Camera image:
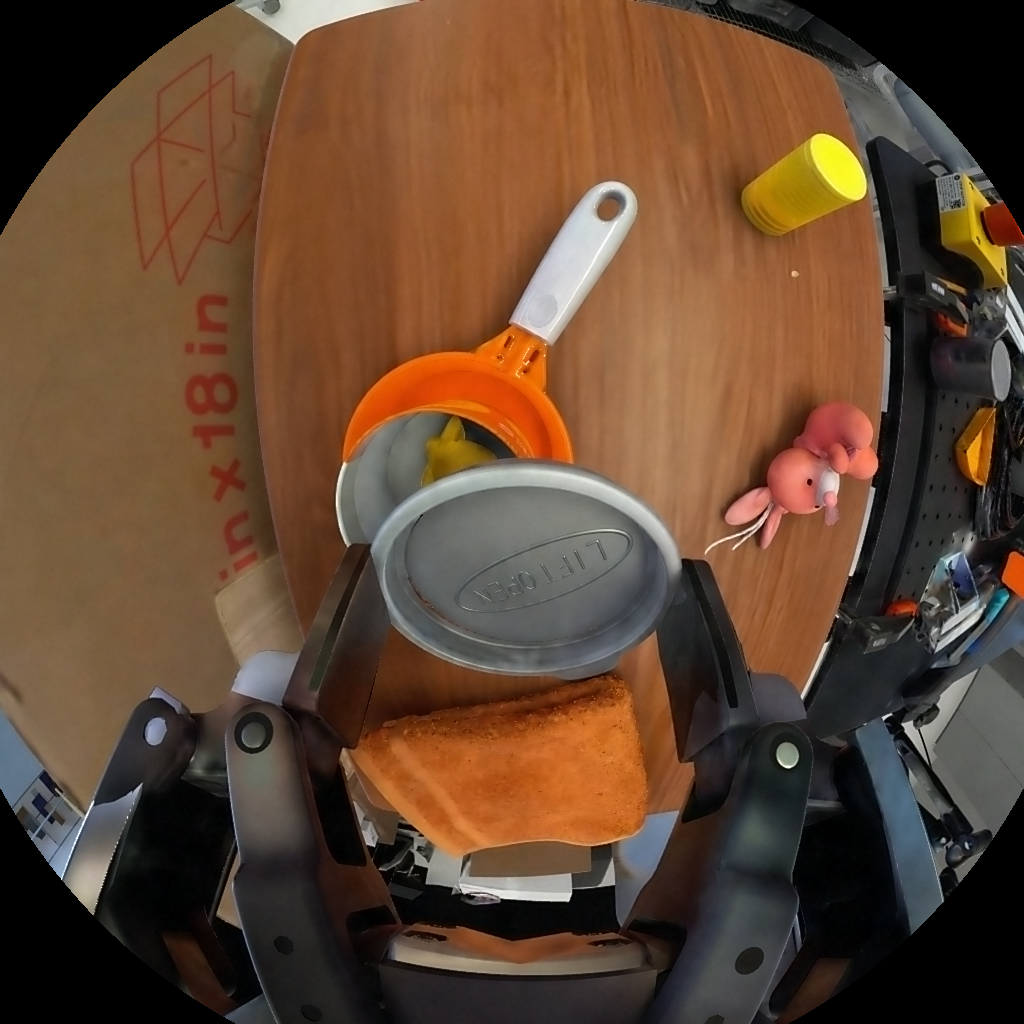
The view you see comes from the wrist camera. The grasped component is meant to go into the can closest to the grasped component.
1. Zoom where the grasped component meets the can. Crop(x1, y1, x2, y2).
crop(290, 220, 920, 850)
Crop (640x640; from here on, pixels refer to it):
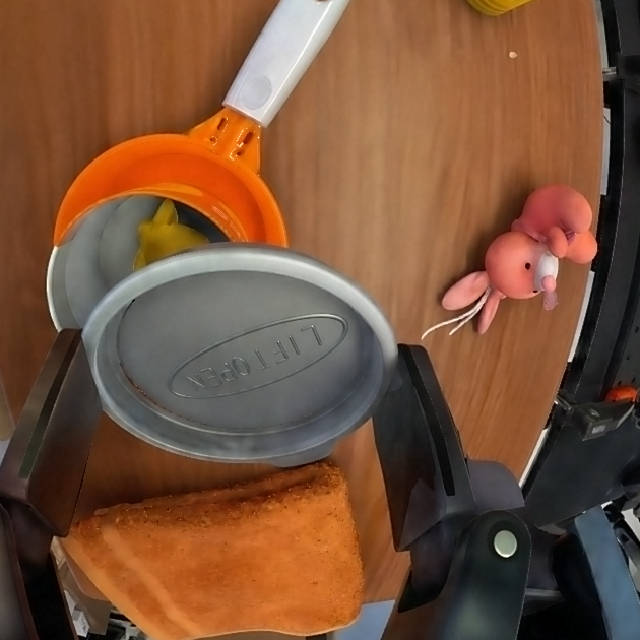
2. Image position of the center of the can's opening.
(144, 300)
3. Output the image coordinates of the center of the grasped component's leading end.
(240, 356)
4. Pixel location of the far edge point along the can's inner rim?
(122, 385)
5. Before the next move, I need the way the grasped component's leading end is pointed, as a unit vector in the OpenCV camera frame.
[0.05, -0.63, 0.78]
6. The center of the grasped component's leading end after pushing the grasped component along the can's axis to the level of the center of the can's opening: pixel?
(240, 309)
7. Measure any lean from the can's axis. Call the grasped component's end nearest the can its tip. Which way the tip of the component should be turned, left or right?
It should be turned to the right.
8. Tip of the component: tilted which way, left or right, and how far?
6° to the left
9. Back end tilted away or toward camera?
away
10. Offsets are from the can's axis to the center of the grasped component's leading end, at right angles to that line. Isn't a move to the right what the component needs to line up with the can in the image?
No
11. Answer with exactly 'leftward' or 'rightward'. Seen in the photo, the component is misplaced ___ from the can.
rightward
